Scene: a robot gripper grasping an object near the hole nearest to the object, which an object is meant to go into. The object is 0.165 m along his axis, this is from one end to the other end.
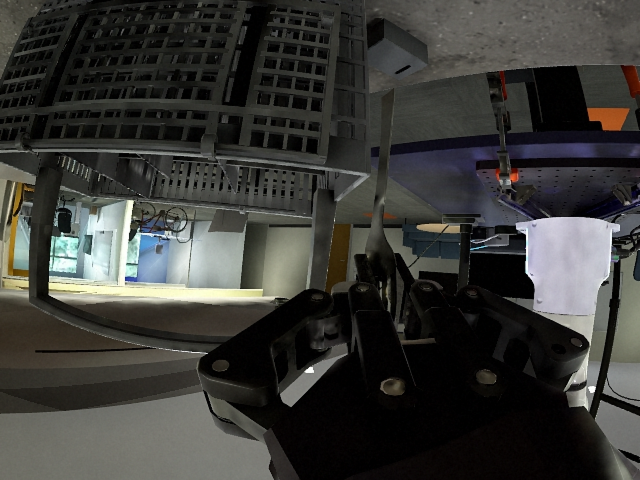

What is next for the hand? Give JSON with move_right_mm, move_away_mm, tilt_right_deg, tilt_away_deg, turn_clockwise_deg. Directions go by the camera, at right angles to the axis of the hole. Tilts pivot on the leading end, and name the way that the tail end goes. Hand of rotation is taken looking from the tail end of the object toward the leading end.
{"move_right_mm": 10.0, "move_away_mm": -14.8, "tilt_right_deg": -1, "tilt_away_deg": 18, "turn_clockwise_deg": 0}
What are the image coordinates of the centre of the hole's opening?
(402, 69)
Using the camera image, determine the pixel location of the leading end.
(388, 92)
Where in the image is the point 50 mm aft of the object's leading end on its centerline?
(387, 144)
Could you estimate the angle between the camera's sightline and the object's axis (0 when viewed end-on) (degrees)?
41°
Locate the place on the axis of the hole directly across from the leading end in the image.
(402, 82)
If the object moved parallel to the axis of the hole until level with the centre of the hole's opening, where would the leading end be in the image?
(388, 80)
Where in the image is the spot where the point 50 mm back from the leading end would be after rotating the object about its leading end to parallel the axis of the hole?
(386, 156)
